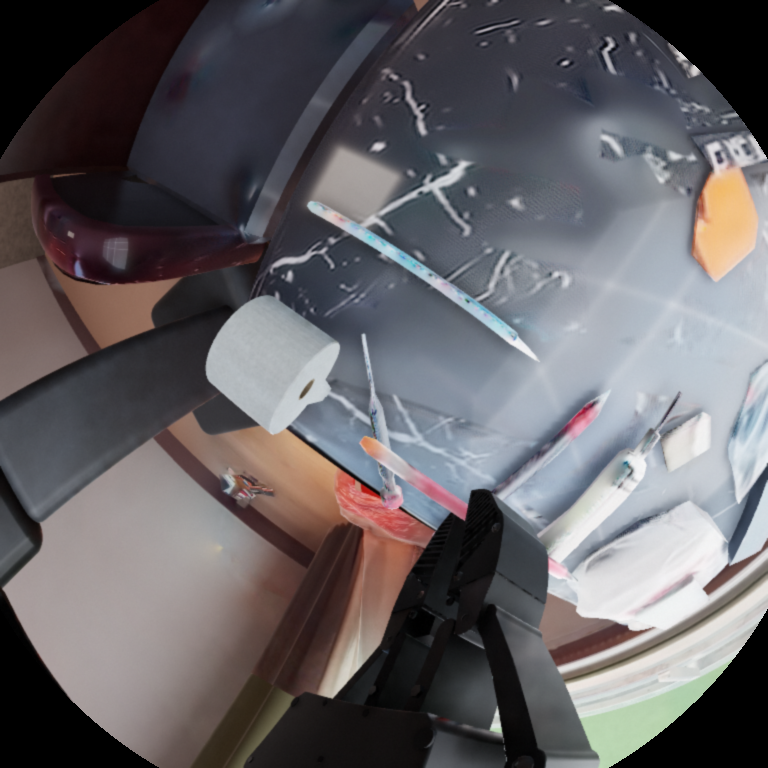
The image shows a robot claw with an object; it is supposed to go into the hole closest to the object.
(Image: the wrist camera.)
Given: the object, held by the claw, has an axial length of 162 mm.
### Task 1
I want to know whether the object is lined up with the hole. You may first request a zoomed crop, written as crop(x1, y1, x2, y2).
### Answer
crop(240, 300, 430, 490)
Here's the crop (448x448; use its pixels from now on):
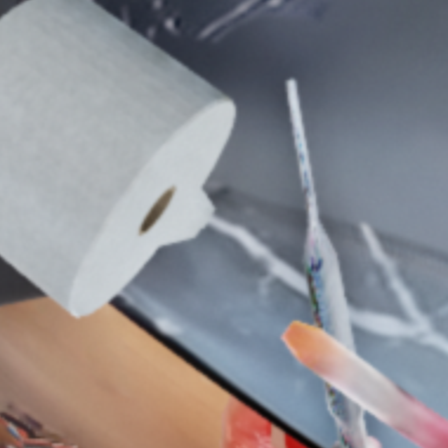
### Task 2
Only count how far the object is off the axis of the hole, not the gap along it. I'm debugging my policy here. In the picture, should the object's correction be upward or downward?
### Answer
Upward
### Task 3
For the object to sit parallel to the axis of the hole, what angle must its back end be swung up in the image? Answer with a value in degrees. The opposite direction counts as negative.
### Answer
1
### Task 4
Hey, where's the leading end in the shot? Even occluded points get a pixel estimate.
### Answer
(287, 328)
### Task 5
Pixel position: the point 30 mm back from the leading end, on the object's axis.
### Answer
(412, 419)
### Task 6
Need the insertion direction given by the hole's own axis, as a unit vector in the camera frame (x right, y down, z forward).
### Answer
[-0.81, -0.58, 0.02]
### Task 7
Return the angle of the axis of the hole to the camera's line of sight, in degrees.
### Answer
78°
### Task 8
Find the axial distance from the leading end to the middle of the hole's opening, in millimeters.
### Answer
34.0 mm
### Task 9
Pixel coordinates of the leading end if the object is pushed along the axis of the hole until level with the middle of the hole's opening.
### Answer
(145, 224)
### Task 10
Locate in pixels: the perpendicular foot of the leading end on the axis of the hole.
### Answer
(298, 313)
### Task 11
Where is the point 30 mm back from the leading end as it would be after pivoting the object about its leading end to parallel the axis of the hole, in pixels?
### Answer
(415, 416)
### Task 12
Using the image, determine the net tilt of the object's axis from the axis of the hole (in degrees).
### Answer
1°
